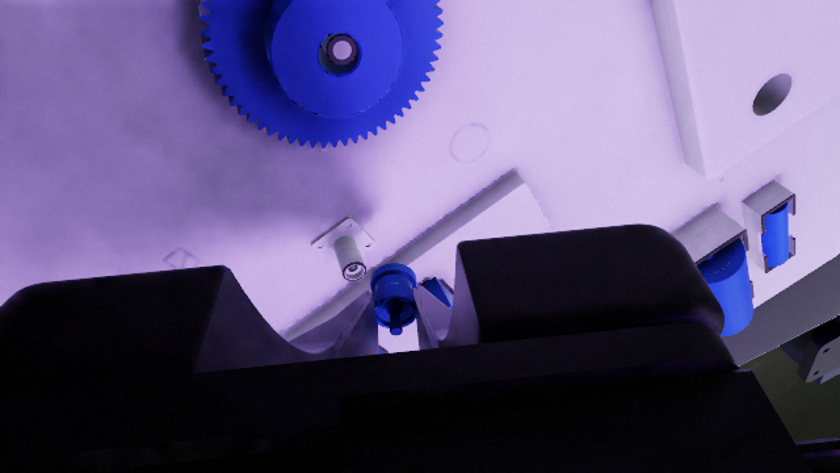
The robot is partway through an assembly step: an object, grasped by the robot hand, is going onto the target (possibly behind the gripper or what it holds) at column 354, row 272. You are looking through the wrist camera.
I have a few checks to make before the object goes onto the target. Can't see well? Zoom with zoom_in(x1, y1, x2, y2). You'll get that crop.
zoom_in(280, 190, 450, 360)
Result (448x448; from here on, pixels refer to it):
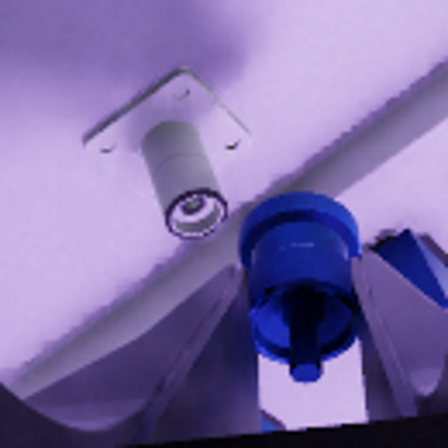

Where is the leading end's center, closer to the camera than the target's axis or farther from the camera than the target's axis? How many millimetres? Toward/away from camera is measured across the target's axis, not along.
closer, 3 mm

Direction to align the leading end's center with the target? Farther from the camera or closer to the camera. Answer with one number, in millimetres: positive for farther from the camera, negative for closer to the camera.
3

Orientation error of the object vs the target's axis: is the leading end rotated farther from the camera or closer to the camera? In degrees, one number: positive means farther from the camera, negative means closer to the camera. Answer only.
6

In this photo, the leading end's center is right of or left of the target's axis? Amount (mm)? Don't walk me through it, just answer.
right, 11 mm

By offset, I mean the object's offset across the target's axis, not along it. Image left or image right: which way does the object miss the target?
Image right
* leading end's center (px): (298, 235)
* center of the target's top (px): (197, 216)
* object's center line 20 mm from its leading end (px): (305, 357)
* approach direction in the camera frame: [-0.33, -0.61, 0.72]
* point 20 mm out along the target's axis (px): (237, 327)
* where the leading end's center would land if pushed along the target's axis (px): (268, 166)
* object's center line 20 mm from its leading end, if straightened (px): (351, 356)
